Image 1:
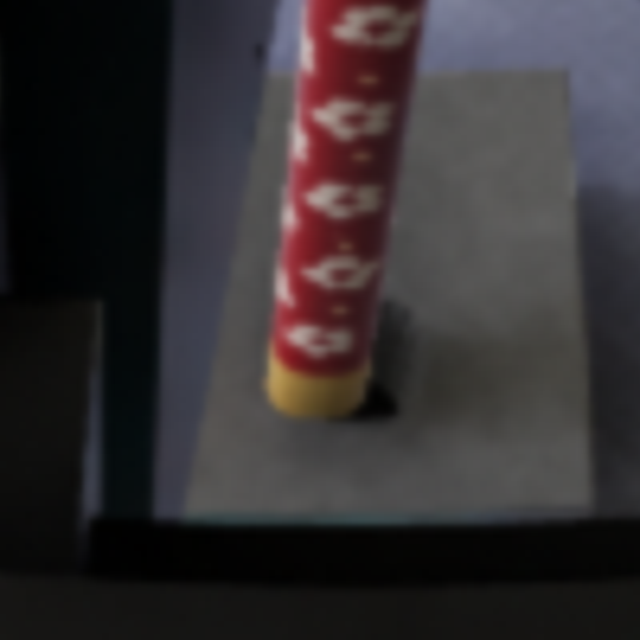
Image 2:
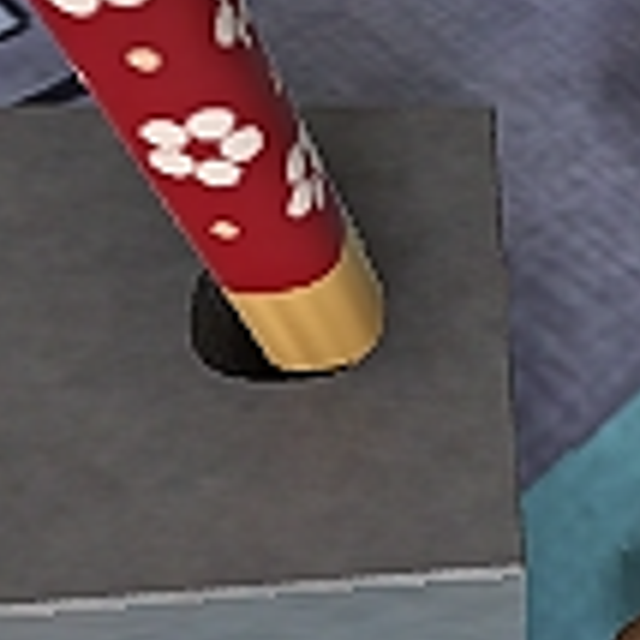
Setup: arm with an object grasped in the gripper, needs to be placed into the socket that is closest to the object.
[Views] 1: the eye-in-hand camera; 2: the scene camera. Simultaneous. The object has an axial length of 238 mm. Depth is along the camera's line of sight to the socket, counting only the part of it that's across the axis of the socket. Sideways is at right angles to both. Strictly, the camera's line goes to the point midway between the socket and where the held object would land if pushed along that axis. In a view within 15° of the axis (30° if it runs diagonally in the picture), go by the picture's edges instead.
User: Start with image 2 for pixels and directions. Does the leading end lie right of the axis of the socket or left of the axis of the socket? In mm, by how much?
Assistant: 2.3 mm right
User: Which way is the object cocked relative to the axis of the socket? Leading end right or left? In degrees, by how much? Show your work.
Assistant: Leading end at [329, 329]
10 mm back along its center line: [273, 230]
If it were straight, that would be at [307, 227]
The difference has a component of 34.0 px left
At about 18.52 px/mm, that's 34.0 / 18.52 = 1.8 mm
Its top leans asin(1.8 / 10) = 10° that way, so its leading end points right
So: 10° right
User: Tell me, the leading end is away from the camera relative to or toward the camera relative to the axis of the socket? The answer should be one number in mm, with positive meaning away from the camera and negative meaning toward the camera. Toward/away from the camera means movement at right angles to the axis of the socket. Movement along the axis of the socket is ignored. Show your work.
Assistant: Image 2: leading end at [329, 329], socket at [285, 306]
Image 1: leading end at [316, 385], socket at [352, 357]
Let g be the gap along the axis, d the offset away from image 2's camera, and s the offset to the right in image 2
s ≈ 2.3 mm
In image 2 it looks -2.0 mm out along the axis: 0.61 g + 0.8 d - 0.02 s = -2.0
In image 1 it looks -2.2 mm across the axis (right is positive): 0.91 d + 0.42 s = -2.2
Solving: g = 1.4 mm, d = -3.5 mm
So: -3.5
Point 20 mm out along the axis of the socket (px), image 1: [371, 284]
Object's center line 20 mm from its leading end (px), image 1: [331, 271]
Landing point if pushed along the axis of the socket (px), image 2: [332, 341]
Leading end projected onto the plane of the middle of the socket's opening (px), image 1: [315, 390]
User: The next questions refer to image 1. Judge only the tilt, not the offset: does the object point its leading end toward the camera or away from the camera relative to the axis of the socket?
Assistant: Toward
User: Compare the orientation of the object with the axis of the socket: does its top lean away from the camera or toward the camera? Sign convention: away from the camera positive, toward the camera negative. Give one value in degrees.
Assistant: +11
